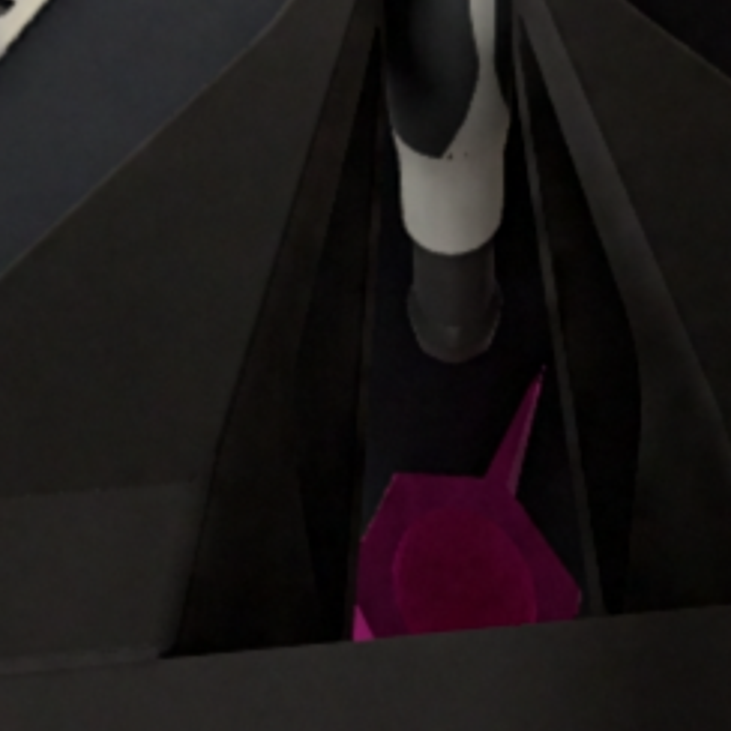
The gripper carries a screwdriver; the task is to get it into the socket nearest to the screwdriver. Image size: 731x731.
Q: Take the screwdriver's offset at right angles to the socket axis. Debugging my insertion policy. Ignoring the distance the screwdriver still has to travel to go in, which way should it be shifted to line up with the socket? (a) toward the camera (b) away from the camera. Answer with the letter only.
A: a

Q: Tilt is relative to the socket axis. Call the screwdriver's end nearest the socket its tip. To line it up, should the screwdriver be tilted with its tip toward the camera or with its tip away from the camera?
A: Tilt it 15° with its tip toward the camera.

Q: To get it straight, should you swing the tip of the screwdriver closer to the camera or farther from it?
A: closer

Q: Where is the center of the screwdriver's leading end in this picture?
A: (455, 318)

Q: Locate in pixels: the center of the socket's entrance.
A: (464, 584)

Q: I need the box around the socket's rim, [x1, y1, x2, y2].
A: [393, 508, 536, 675]

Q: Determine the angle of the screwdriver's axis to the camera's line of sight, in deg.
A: 39

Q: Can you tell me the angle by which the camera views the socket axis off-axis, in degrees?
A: 44

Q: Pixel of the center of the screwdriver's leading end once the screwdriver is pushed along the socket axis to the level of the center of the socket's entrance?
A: (434, 407)
